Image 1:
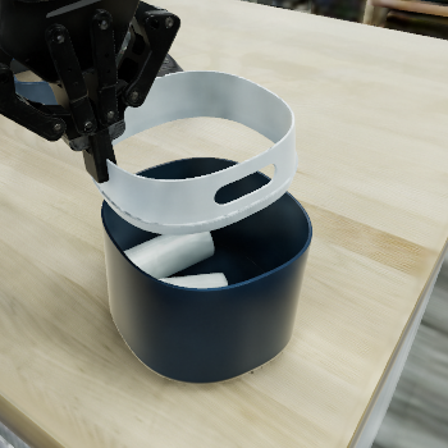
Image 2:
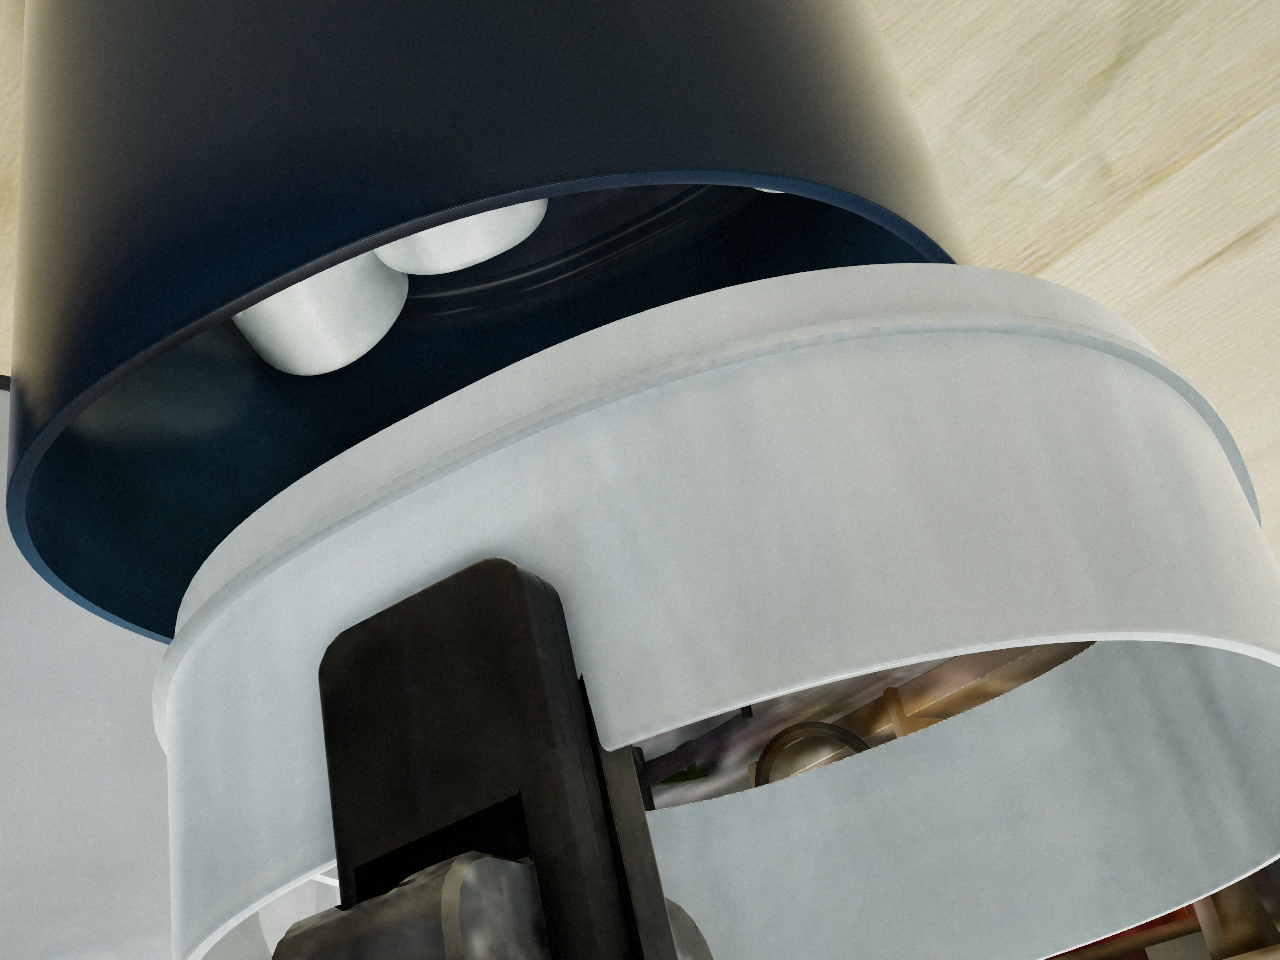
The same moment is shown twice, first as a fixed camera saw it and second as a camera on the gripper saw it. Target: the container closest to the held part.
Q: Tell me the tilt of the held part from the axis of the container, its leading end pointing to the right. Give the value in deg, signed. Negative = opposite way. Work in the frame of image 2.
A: 0
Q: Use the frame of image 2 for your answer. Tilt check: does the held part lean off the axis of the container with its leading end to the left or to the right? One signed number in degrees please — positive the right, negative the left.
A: 0
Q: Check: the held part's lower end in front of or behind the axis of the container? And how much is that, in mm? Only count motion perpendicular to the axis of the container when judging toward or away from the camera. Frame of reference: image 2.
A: in front, 6.5 mm
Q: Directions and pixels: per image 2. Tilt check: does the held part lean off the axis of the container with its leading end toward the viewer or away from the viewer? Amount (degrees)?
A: away, 6 deg
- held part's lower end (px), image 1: x=190, y=167
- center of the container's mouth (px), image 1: x=203, y=214
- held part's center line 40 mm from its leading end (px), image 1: x=185, y=118
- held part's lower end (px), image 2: x=719, y=620
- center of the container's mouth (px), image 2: x=549, y=503
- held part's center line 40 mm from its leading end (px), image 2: x=791, y=914
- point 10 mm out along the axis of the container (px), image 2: x=561, y=564
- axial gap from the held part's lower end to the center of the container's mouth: 25.9 mm
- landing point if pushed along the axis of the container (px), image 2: x=678, y=454
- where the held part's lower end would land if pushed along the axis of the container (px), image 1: x=189, y=197
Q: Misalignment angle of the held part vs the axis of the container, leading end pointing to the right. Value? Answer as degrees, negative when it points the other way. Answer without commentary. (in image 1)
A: 6
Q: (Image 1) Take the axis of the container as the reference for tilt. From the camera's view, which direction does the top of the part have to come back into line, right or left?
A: Right
